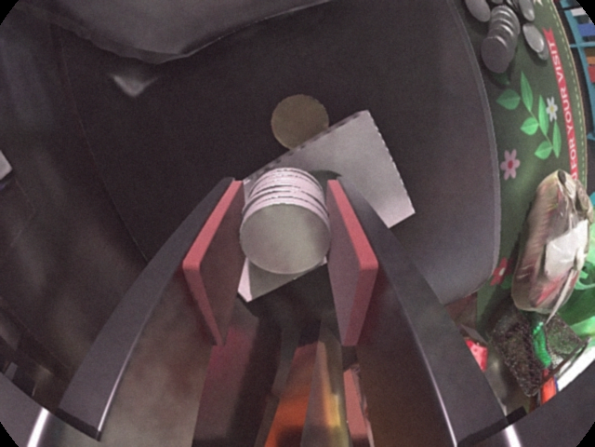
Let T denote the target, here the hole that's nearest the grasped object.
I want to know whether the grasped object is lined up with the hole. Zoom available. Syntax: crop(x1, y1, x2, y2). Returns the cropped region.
crop(150, 80, 380, 310)
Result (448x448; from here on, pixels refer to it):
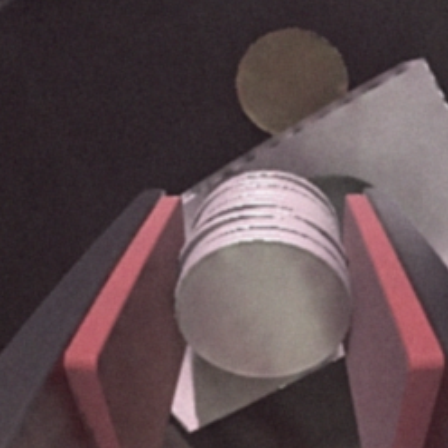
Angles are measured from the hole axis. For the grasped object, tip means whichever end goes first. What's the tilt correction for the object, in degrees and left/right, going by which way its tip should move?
3° left
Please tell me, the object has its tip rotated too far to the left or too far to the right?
Too far to the right.
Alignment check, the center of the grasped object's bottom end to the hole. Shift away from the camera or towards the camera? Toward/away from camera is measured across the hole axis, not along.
away
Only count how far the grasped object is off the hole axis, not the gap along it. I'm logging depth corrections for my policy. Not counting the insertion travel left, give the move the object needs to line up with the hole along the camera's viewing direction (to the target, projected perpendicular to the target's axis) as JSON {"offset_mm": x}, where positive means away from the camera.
{"offset_mm": 5.9}
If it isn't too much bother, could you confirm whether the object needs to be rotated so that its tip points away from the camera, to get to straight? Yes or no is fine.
Yes
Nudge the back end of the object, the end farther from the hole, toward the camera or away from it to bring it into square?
Toward the camera
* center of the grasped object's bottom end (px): (265, 237)
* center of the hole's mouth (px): (333, 245)
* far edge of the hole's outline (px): (341, 310)
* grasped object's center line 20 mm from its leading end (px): (261, 310)
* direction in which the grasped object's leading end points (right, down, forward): [-0.01, -0.58, 0.82]
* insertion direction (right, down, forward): [-0.02, -0.38, 0.92]
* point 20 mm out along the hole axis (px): (347, 286)
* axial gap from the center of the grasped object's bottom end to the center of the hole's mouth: 7.2 mm
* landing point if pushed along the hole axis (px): (266, 226)
